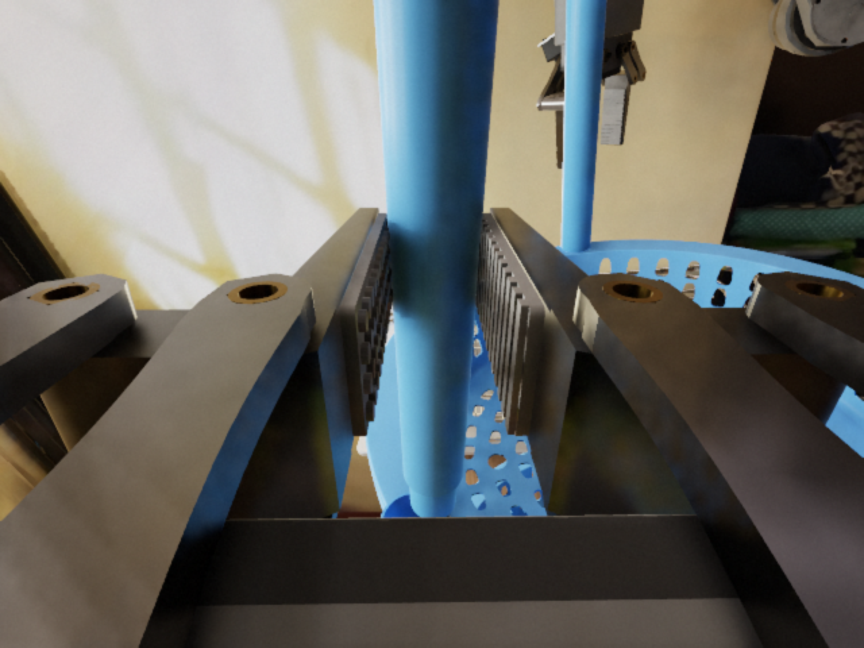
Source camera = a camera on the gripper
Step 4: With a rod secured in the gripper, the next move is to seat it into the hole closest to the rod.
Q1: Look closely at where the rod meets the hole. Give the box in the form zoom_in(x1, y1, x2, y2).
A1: zoom_in(340, 390, 530, 580)
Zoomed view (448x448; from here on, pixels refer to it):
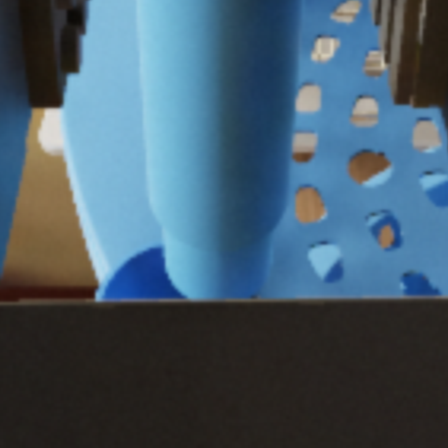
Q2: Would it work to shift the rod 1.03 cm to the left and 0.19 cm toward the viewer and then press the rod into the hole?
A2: No. Swing the rod's tail end 7° to the left and 4° away from the viewer, pivoting on its leading end. Then make that move, and push it straight in.
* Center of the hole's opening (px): [162, 300]
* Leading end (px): [218, 258]
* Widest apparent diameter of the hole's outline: 125 px
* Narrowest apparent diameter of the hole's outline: 108 px
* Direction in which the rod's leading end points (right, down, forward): [0.00, 0.81, 0.59]
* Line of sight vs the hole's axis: 34°
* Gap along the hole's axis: 0.33 cm
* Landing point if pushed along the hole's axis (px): [221, 270]
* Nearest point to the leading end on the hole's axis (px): [159, 288]
